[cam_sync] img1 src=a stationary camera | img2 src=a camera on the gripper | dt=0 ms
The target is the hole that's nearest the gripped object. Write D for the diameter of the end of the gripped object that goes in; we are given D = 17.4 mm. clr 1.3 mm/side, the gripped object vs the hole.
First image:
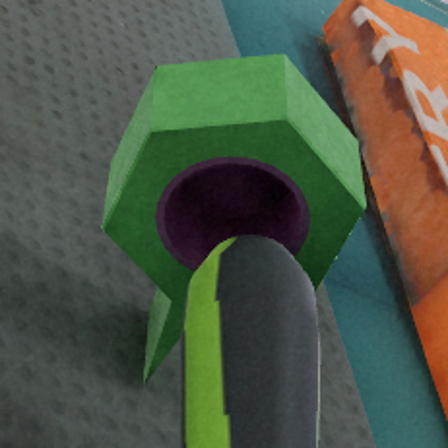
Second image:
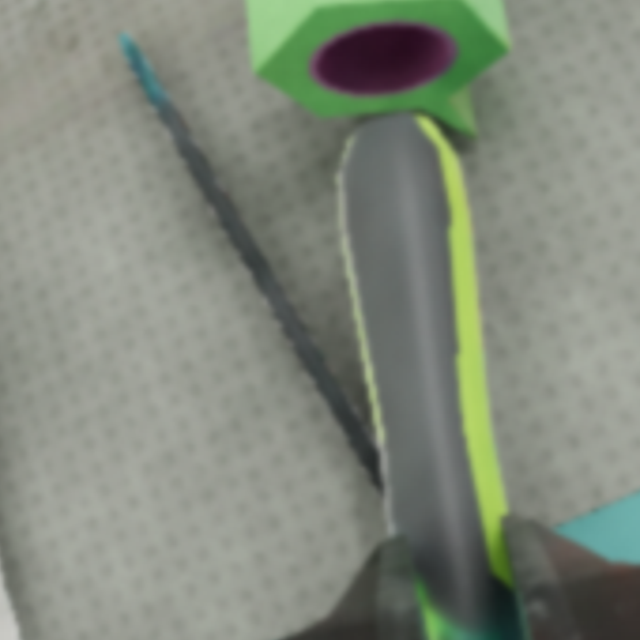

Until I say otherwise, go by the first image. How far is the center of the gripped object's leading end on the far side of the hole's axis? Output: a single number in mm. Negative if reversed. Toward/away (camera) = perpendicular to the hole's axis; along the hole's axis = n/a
-2.5
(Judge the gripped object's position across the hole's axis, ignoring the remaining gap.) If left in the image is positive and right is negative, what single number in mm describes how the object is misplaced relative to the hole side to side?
-2.5 mm
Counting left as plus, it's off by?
-2.5 mm
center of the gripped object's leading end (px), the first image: (250, 264)
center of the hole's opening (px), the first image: (232, 220)
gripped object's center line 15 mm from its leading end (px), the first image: (251, 342)
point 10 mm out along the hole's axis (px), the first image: (232, 264)
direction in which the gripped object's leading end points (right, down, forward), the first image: [0.06, -0.47, 0.88]
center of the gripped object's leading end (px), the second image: (392, 127)
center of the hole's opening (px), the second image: (383, 60)
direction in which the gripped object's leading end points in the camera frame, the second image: [-0.14, -0.97, 0.20]
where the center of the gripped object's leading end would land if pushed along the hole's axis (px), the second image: (380, 49)
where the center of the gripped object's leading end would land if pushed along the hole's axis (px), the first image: (249, 206)
